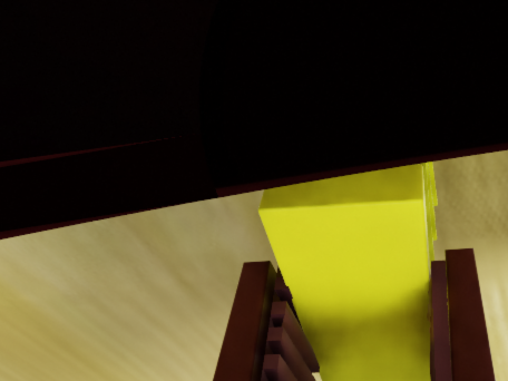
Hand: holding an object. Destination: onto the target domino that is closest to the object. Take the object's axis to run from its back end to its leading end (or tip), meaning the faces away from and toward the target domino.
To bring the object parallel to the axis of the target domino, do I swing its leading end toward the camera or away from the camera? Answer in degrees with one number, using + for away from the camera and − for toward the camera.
0

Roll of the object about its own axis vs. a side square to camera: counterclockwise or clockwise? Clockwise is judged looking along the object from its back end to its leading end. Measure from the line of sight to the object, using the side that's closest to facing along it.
Counterclockwise

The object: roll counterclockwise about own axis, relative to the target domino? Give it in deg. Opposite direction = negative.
-1

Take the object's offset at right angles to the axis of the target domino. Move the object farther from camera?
Yes

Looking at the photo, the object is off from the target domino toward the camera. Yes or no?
Yes
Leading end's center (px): (368, 286)
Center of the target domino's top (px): (377, 196)
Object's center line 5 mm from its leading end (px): (366, 310)
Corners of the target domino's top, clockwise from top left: (295, 95), (419, 78), (436, 269), (347, 279)
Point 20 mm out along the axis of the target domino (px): (378, 270)
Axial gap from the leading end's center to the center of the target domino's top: 26.0 mm
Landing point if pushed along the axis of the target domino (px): (368, 184)
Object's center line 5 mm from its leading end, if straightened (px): (368, 310)
